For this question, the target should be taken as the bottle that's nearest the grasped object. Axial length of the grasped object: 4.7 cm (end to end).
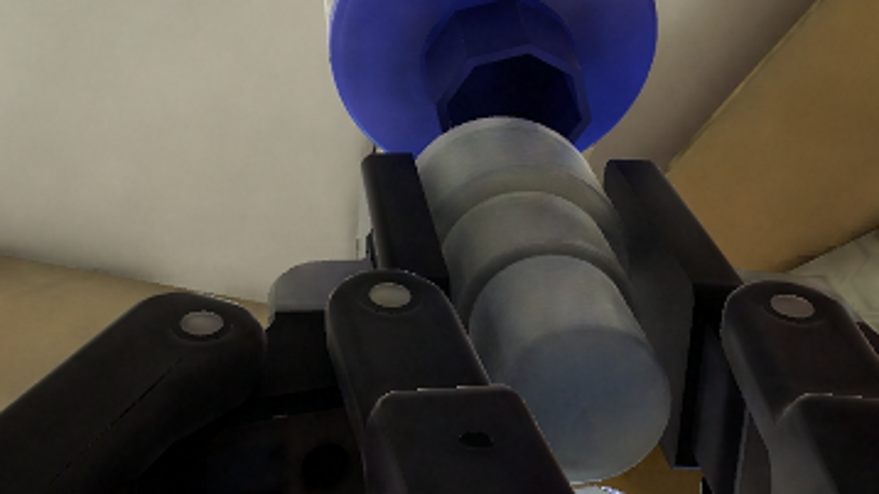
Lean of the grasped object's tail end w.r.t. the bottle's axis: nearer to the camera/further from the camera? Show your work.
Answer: Leading end at x=497, y=212
30 mm back along its center line: x=543, y=320
If it were straight, that would be at x=540, y=378
The difference has a component of 48.8 px nearer to the camera
At about 6.63 px/mm, that's 48.8 / 6.63 = 7.4 mm
Its tail end leans asin(7.4 / 30) = 14° that way, so its leading end points further from the camera
=> Nearer
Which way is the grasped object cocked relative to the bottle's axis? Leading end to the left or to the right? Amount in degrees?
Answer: 4° left
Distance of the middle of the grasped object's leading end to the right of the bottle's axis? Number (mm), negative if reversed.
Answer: -5.9
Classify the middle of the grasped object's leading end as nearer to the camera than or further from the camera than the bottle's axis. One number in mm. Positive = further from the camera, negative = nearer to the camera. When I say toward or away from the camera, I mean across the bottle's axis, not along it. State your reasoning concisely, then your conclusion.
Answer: Leading end at x=497, y=212, bottle at x=513, y=113
Gap along the axis ≈ 11.9 mm
Pushed straight on, it lands at x=483, y=160
Its miss has a component of 38.3 px further from the camera
Scale that way ≈ 5.79 px/mm
Offset = 38.3 / 5.79 = 6.6 mm
=> 6.6
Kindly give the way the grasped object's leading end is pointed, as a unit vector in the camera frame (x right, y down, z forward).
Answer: [0.00, -0.21, 0.98]
